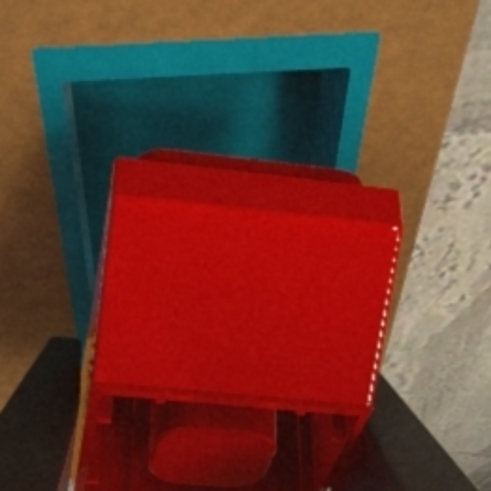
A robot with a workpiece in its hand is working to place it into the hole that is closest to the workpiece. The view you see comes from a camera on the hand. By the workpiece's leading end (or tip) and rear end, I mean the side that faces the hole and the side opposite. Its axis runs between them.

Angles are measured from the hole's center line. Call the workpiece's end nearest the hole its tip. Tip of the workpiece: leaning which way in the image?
Right
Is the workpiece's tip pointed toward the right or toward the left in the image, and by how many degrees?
Toward the right, 5°
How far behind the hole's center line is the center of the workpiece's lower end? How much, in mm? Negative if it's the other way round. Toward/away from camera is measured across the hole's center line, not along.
0.3
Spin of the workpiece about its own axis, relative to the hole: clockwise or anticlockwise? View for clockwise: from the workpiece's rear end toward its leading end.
Clockwise
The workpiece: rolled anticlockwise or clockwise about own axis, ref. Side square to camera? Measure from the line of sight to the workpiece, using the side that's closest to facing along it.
Clockwise
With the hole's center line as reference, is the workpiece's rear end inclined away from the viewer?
No
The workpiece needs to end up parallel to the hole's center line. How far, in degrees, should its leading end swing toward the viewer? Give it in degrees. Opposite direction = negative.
2
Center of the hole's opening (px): (205, 240)
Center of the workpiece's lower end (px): (212, 301)
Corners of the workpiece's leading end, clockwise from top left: (137, 142), (369, 169), (266, 416), (93, 401)
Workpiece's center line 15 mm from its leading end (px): (212, 399)
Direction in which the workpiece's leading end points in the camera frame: [-0.01, -0.82, 0.57]
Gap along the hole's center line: 9.7 mm
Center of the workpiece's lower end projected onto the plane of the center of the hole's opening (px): (206, 241)
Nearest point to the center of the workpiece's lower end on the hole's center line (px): (211, 300)
